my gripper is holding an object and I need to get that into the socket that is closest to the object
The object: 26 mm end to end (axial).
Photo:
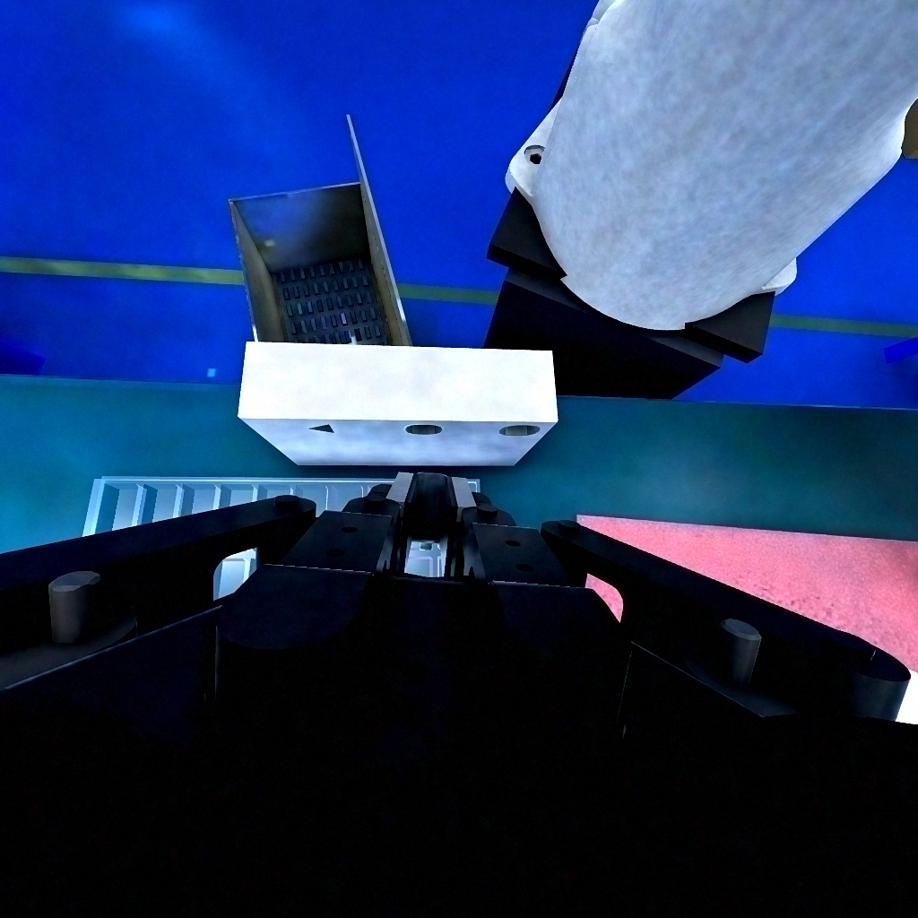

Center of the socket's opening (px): (423, 429)
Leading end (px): (432, 475)
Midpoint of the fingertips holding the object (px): (429, 509)
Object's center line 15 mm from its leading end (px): (428, 517)
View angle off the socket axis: 72°
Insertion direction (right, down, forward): [-0.02, -0.97, 0.24]
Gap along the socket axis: 17.7 mm
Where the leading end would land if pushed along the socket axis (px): (431, 428)
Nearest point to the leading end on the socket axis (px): (423, 476)
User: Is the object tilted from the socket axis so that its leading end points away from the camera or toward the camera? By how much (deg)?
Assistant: Away, 1°
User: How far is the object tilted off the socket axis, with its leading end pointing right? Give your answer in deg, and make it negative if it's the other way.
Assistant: 6
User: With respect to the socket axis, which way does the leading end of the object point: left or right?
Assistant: Right
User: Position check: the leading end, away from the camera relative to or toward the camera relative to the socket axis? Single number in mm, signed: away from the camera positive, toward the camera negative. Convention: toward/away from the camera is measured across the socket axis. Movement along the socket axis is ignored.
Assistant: -1.5
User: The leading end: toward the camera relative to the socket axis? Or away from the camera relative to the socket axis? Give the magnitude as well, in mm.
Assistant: Toward, 1.5 mm
